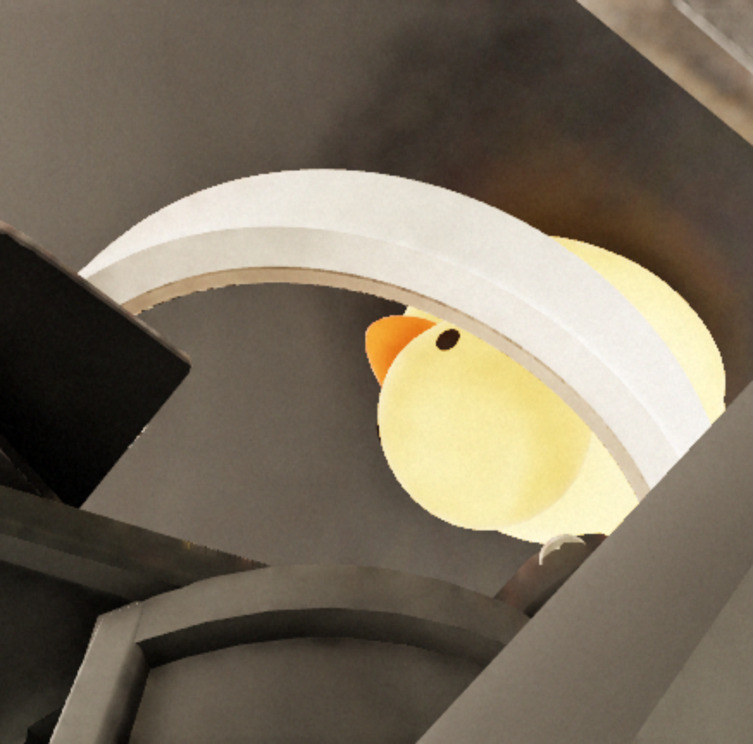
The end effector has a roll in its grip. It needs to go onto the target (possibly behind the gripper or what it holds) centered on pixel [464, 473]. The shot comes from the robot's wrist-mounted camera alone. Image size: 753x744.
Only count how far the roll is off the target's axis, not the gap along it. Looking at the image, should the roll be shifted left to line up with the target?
No

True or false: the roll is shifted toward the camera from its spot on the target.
False

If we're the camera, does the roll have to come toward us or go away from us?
toward us

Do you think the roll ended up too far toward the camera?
No
